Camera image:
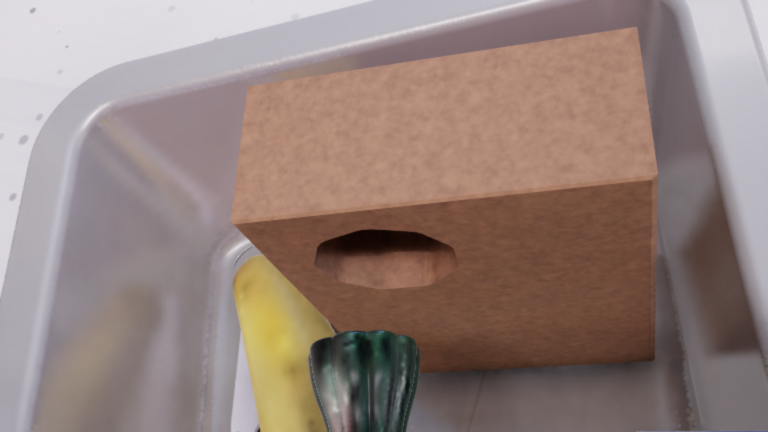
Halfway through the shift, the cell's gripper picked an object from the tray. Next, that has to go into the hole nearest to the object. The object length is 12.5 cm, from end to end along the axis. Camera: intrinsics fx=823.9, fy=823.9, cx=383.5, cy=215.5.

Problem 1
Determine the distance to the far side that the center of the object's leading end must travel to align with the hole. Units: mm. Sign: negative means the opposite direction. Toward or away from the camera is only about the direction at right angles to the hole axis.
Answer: -11.5
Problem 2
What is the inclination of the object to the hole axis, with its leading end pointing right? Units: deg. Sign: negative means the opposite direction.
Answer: -0.7
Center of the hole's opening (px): x=386, y=261
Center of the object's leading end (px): x=365, y=344
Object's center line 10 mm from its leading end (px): x=363, y=392
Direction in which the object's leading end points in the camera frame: [0.02, -0.89, 0.46]
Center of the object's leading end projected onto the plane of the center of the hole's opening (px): x=367, y=282
